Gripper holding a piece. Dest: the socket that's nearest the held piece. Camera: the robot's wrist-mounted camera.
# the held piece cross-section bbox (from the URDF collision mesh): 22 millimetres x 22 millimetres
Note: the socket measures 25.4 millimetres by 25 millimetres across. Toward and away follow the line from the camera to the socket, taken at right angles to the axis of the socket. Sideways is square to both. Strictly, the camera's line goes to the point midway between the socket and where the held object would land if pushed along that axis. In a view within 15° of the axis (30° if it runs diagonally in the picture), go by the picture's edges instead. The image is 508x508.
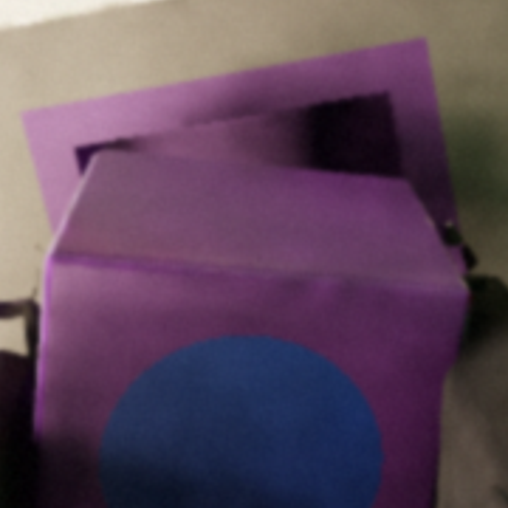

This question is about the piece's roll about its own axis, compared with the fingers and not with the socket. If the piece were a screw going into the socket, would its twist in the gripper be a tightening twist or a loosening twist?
It would be a tightening twist of 9 degrees.
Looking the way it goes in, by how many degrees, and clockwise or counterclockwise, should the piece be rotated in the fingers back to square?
It should be rotated 9° counterclockwise back to square.
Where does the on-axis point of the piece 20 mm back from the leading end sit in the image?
x=242, y=447
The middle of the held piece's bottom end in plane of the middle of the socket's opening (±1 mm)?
no
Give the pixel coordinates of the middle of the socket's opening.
x=261, y=272
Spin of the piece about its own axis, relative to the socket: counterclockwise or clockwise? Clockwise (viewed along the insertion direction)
clockwise
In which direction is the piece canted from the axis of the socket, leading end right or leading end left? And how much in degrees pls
left, 9 degrees
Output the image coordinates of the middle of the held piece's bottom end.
x=239, y=310
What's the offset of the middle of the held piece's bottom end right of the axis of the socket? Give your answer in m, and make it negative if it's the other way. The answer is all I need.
-0.0003
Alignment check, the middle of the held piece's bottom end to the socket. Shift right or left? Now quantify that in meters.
right, 0.0003 m
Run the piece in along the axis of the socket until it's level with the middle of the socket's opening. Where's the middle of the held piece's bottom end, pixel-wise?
x=259, y=266
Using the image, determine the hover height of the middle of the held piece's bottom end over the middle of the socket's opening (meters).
0.0096 m
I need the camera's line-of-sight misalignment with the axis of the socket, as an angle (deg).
21 degrees
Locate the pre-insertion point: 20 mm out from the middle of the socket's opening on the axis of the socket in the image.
x=216, y=377
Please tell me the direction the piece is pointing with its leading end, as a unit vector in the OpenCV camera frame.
[-0.09, -0.28, 0.96]
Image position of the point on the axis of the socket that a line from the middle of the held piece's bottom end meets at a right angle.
x=242, y=316
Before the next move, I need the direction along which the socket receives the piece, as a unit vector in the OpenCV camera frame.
[0.07, -0.26, 0.96]
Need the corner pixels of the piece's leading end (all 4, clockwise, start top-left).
x=94, y=145, x=413, y=178, x=370, y=459, x=73, y=438
